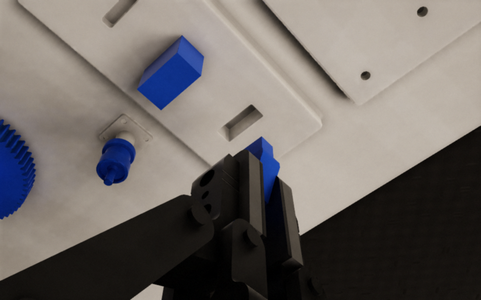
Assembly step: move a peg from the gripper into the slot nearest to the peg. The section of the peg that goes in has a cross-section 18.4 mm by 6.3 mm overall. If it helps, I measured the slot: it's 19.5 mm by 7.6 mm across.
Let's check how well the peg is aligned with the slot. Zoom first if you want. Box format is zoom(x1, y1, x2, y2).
zoom(190, 80, 310, 200)
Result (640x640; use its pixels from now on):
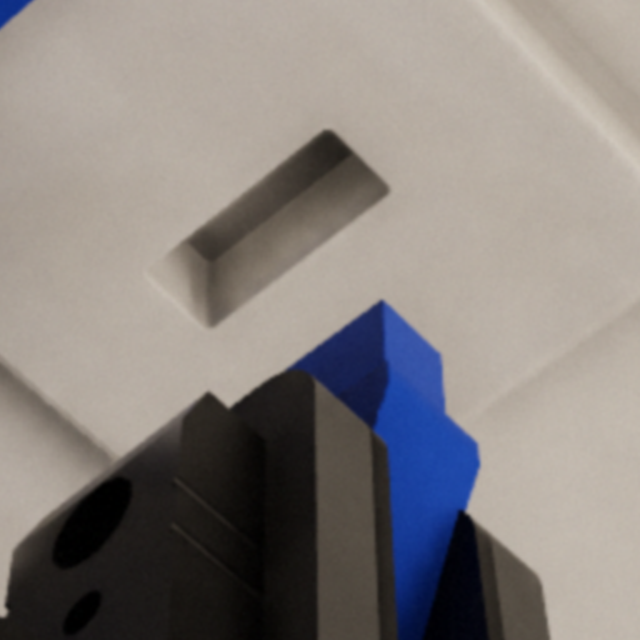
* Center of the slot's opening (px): [266, 232]
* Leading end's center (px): [311, 400]
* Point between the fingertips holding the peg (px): [301, 615]
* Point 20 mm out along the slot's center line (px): [266, 378]
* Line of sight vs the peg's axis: 36°
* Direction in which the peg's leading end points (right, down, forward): [0.01, -0.58, 0.81]
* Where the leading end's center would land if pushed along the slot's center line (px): [307, 210]

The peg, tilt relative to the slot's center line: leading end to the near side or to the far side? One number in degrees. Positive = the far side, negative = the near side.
-1

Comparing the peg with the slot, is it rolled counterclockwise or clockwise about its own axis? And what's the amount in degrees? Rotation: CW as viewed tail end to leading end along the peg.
0°

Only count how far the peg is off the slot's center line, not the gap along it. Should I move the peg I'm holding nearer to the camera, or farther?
I should move it farther.

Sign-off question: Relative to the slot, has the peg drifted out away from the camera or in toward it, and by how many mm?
In toward the camera, 2.0 mm
